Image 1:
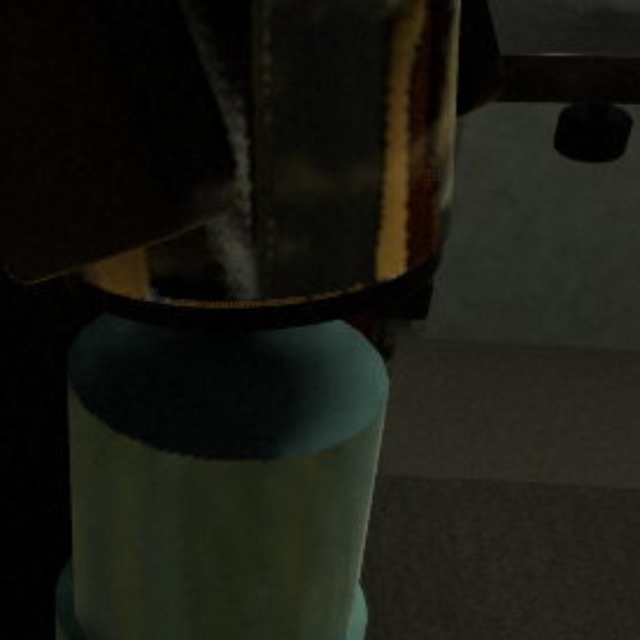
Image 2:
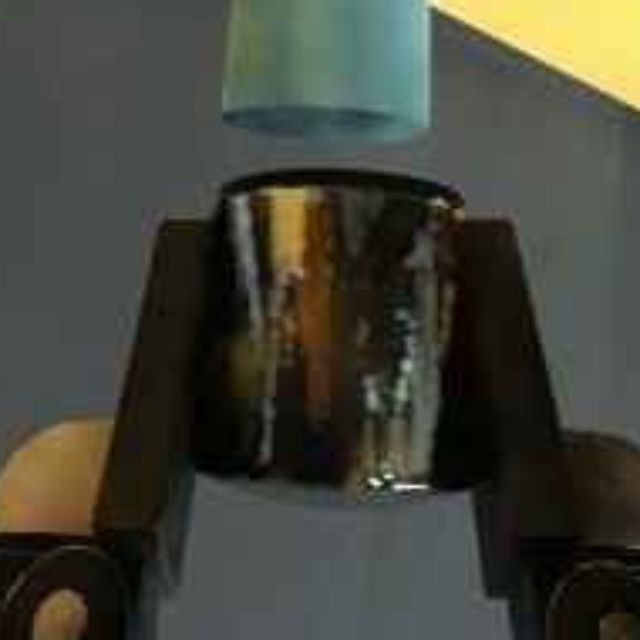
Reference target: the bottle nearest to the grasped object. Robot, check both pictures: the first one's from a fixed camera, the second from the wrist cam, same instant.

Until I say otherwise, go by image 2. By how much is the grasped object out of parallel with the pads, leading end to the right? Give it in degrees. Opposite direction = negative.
2
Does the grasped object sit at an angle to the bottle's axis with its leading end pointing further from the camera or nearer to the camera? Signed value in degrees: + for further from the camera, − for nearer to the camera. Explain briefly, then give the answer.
If it were straight, the grasped object would be seen about 87° from end-on
It's seen about 76° from end-on
Its back end leans 87 - 76 = 11° nearer to the camera, so its leading end points further from the camera
Answer: 11
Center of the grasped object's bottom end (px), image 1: (252, 255)
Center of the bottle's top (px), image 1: (228, 366)
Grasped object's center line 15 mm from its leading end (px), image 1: (241, 89)
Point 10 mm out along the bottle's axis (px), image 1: (235, 272)
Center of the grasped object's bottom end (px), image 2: (339, 200)
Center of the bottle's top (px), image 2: (323, 127)
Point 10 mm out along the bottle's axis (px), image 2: (320, 195)
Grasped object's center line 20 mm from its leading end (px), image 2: (334, 352)
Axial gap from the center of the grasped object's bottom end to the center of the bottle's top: 10.6 mm
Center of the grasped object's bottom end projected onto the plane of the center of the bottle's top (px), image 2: (341, 127)
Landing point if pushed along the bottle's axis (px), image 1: (243, 354)
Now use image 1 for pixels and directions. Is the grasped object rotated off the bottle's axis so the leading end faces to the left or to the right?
Right
